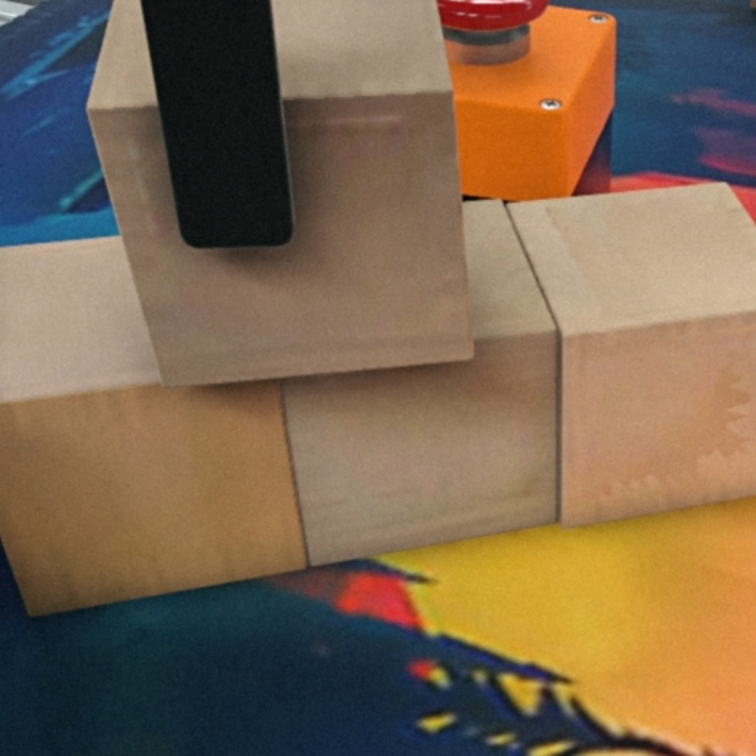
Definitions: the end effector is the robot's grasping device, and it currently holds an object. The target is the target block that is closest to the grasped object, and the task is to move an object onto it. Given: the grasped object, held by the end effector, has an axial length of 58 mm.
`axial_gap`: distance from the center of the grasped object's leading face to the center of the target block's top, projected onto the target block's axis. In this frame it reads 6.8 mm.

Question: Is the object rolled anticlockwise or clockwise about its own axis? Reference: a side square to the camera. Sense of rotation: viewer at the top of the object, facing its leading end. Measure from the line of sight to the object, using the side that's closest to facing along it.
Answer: clockwise
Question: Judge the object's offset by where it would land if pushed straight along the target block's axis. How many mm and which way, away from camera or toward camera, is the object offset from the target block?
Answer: 16.0 mm toward the camera.
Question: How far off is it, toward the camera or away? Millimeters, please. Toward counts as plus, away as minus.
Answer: +16.0 mm
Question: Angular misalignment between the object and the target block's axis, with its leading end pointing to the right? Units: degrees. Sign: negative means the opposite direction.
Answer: +1
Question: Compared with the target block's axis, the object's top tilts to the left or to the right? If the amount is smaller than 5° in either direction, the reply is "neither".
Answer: neither
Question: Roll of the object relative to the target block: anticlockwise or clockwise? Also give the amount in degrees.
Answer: 6° clockwise
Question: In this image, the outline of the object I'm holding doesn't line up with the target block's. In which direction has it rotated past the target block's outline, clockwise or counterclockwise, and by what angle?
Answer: Clockwise, 6°.
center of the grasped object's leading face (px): (320,291)
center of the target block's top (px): (400,272)
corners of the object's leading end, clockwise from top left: (181,228), (450,210), (474,361), (161,391)
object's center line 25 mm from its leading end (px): (303,187)
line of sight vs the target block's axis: 58°
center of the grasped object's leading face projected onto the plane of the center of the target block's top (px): (324,318)
